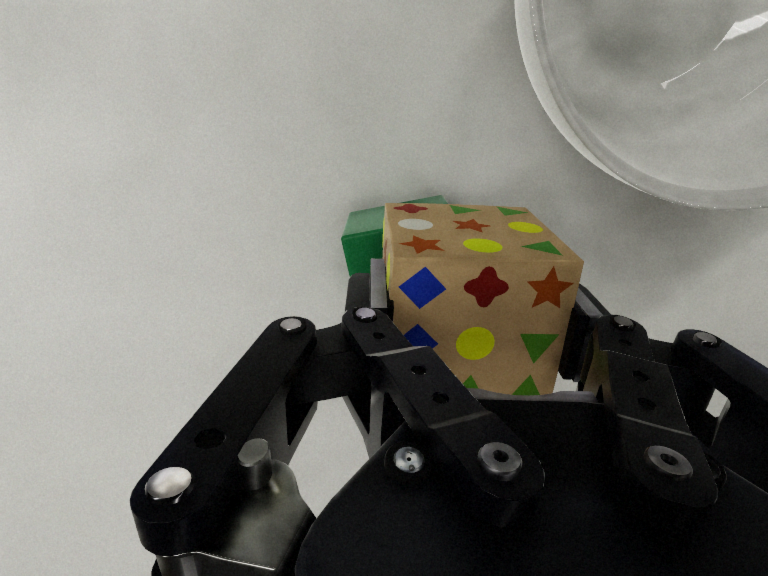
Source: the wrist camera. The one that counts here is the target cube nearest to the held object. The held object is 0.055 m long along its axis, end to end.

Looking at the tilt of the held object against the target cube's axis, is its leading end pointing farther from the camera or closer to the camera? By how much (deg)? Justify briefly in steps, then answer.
If it were straight, the held object would be seen about 20° from end-on
It's seen about 25° from end-on
Its rear end leans 25 - 20 = 5° farther from the camera, so its leading end points closer to the camera
=> Closer, 5°
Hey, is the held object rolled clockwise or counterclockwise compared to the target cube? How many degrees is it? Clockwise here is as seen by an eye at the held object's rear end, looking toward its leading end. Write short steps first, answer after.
Across its leading end, its midline runs from (382, 266) to (514, 270)
Matched to the target cube, that would run from (383, 280) to (515, 255)
So it's rolled about 13° clockwise
=> Clockwise, 13°
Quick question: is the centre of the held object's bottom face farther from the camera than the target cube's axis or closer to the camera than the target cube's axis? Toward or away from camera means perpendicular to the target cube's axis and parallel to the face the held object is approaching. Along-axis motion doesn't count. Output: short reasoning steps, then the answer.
Leading end at (448, 268), target cube at (408, 281)
Gap along the axis ≈ 9.9 mm
Pushed straight on, it lands at (445, 260)
Its miss has a component of 10.2 px closer to the camera
Scale that way ≈ 2.23 px/mm
Offset = 10.2 / 2.23 = 4.6 mm
=> Closer
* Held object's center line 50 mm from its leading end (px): (473, 334)
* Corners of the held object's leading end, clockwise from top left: (385, 200), (526, 205), (504, 327), (379, 324)
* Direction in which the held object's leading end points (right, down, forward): [-0.02, -0.44, 0.90]
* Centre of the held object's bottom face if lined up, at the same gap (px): (409, 289)
